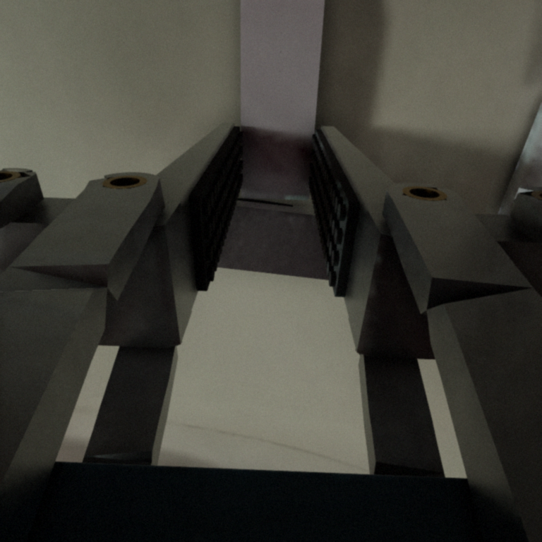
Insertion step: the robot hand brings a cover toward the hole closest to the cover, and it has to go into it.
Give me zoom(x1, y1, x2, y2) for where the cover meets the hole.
zoom(130, 0, 420, 290)
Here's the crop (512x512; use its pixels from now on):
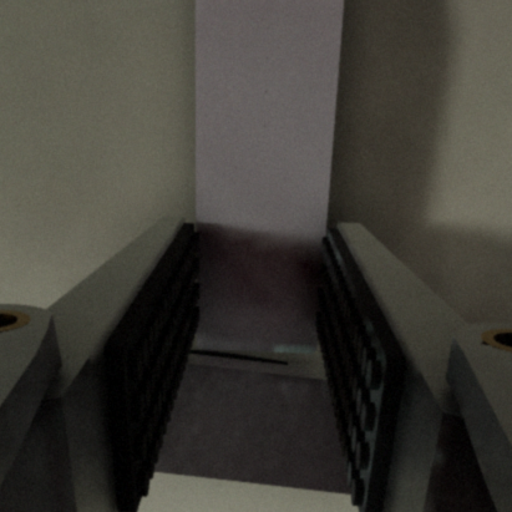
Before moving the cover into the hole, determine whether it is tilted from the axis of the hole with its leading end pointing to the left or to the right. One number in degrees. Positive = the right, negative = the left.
5
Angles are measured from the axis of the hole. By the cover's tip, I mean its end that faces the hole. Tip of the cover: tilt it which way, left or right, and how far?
5° to the left
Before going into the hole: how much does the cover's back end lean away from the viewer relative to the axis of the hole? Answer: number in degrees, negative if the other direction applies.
1
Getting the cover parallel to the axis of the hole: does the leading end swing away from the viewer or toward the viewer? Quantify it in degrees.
1 degree away
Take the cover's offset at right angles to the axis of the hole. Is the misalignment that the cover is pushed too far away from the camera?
Yes
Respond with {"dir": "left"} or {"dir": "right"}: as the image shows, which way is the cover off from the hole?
{"dir": "right"}
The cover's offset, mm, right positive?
6.3 mm
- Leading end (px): x=256, y=350
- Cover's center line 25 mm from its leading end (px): x=261, y=224
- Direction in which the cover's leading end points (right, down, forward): [-0.03, 0.91, 0.41]
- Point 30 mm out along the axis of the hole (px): x=241, y=199
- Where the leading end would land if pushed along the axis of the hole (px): x=255, y=355
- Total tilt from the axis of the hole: 5 degrees
